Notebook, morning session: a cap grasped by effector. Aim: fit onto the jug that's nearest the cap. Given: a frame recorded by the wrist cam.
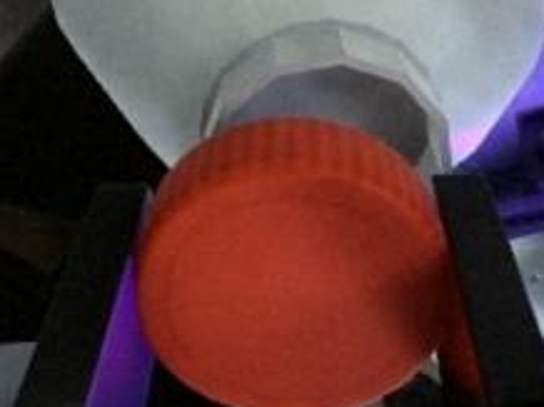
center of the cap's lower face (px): (292, 240)
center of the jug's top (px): (329, 170)
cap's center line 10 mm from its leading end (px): (291, 289)
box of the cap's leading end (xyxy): [148, 112, 438, 349]
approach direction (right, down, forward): [-0.02, -0.43, 0.90]
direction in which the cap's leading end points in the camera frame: [0.03, -0.41, 0.91]
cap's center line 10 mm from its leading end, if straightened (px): (295, 290)
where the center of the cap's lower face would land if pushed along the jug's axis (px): (291, 225)

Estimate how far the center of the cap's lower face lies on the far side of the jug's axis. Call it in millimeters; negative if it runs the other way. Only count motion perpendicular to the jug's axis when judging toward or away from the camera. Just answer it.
8

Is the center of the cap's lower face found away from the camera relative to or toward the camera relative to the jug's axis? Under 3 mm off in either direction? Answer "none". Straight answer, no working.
away

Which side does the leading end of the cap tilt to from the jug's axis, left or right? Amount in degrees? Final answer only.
right, 3°

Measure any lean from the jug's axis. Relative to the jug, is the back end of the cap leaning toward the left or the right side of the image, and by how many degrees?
Toward the left side, 3 degrees
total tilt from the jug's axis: 3°
